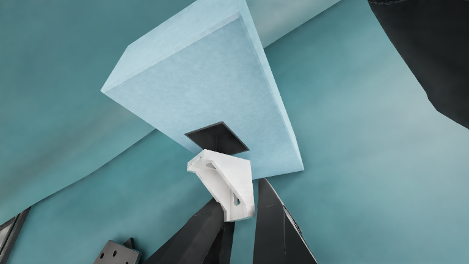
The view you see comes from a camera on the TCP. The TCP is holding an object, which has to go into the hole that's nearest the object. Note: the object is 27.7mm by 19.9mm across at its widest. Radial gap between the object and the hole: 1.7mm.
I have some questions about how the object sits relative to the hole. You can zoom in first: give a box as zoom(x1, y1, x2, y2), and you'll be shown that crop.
zoom(150, 100, 300, 250)
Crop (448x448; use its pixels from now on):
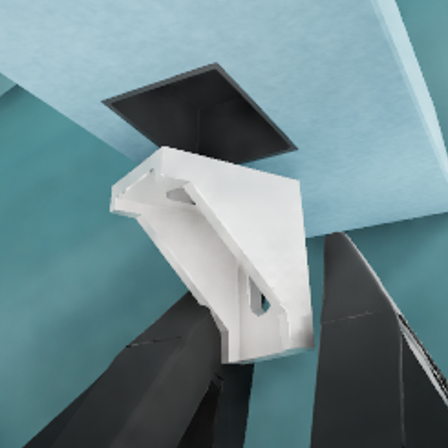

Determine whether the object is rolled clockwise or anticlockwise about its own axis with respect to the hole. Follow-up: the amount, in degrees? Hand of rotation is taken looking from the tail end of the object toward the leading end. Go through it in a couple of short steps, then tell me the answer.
Across its leading end, its midline runs from x=135, y=167 to x=266, y=198
Matched to the hole, that would run from x=161, y=154 to x=240, y=207
So it's rolled about 27° anticlockwise
Answer: Anticlockwise, 27 deg

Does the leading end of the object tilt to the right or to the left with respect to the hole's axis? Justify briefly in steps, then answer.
Leading end at x=205, y=184
20 mm back along its center line: x=206, y=301
If it were straight, that would be at x=202, y=300
The difference has a component of 4.0 px to the right
At about 6.35 px/mm, that's 4.0 / 6.35 = 0.6 mm
Its tail end leans asin(0.6 / 20) = 2° that way, so its leading end points to the left
Answer: Left

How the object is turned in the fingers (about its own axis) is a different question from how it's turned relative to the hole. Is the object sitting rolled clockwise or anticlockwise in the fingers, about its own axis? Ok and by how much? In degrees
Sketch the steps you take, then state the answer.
Across its leading end, its midline runs from x=135, y=167 to x=266, y=198
Square in the fingers, that would run from x=160, y=155 to x=241, y=207
So it's rolled about 26° anticlockwise
Answer: Anticlockwise, 26 deg

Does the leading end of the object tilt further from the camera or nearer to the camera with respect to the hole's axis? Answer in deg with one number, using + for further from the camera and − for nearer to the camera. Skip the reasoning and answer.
-1

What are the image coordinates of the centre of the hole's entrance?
x=206, y=128

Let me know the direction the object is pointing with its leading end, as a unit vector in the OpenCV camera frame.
[-0.05, -0.84, 0.55]

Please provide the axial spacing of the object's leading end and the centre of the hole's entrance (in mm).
12.1 mm

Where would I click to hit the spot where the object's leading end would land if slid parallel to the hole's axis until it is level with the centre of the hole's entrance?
x=207, y=126
